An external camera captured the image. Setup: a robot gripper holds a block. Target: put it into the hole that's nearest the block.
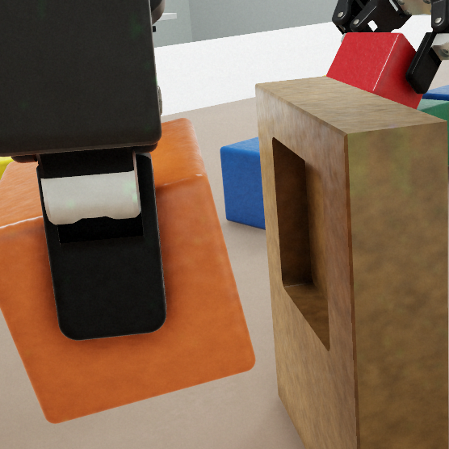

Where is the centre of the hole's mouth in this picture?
[298, 237]
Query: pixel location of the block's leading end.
[222, 234]
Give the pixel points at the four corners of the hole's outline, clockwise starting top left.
[271, 135], [320, 172], [330, 354], [282, 286]
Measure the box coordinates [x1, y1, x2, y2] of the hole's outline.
[271, 135, 330, 354]
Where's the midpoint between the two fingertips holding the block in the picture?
[117, 293]
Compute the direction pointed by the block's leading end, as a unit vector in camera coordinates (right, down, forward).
[0.97, -0.26, 0.05]
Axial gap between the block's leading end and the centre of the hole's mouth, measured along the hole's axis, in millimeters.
27 mm
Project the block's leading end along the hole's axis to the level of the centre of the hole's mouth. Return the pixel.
[329, 218]
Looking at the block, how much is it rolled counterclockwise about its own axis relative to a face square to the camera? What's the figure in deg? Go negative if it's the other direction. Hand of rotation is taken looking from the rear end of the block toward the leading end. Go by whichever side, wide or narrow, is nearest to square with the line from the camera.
-24
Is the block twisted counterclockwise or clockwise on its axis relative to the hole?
clockwise
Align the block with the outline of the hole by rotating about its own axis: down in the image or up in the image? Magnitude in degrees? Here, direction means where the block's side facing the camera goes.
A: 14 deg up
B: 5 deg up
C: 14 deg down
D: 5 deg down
B
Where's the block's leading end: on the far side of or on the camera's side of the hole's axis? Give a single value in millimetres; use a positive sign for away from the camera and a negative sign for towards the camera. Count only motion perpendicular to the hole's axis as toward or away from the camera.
-34
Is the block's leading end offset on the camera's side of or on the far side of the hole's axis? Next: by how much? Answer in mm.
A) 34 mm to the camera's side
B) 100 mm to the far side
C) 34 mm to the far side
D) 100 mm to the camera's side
A
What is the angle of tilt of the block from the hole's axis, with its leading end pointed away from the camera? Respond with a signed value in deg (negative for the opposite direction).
-8
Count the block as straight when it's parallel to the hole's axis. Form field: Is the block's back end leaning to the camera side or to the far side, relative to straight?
The back end leans 8° to the far side.
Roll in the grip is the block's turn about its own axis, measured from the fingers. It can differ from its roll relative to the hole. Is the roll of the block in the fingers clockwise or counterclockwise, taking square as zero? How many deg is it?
clockwise, 5 deg
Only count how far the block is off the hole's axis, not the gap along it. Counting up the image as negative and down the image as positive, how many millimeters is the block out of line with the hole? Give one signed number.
-4 mm
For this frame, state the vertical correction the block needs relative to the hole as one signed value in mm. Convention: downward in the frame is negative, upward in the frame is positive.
-4 mm
